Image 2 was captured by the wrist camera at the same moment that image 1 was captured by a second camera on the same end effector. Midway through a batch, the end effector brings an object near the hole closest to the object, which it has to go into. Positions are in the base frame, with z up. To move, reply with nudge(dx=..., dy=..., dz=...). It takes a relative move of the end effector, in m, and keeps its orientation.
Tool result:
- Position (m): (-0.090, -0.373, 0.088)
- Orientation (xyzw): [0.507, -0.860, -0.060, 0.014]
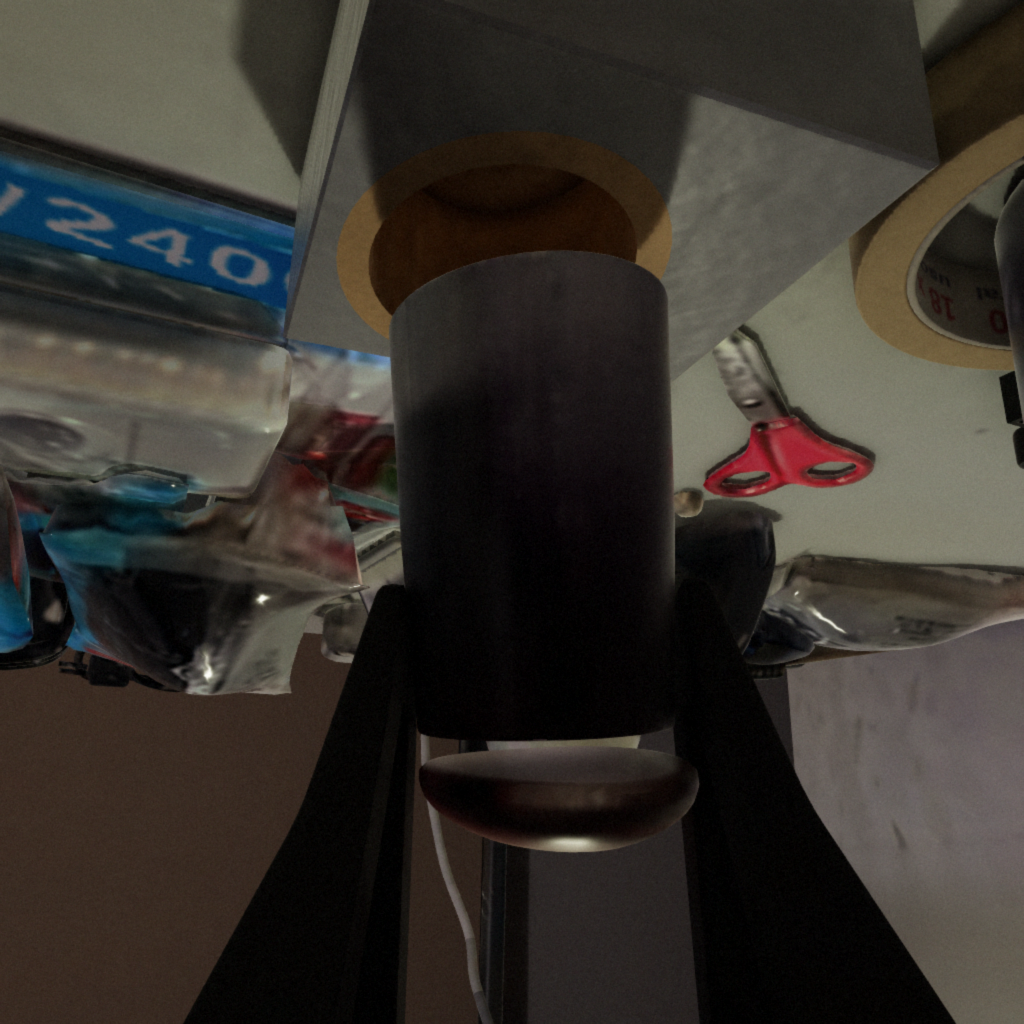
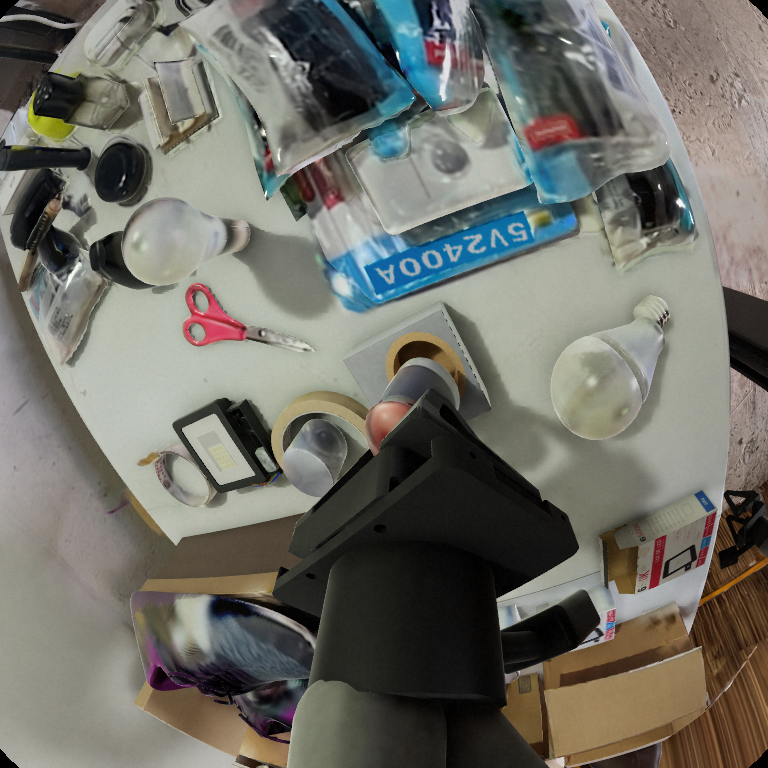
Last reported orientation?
[0.507, -0.860, -0.060, 0.014]
